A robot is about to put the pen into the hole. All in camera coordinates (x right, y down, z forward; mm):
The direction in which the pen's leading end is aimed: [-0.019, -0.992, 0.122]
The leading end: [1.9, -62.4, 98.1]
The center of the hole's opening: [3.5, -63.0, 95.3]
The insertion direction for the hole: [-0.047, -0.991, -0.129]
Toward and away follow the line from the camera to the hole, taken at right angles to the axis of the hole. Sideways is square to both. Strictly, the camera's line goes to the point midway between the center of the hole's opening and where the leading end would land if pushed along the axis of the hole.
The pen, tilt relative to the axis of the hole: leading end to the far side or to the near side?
far side

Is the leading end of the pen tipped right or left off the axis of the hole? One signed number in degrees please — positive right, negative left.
1

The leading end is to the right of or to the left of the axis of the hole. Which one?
left

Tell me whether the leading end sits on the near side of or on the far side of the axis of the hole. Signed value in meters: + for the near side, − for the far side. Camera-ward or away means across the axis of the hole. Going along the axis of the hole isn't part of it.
-0.0026
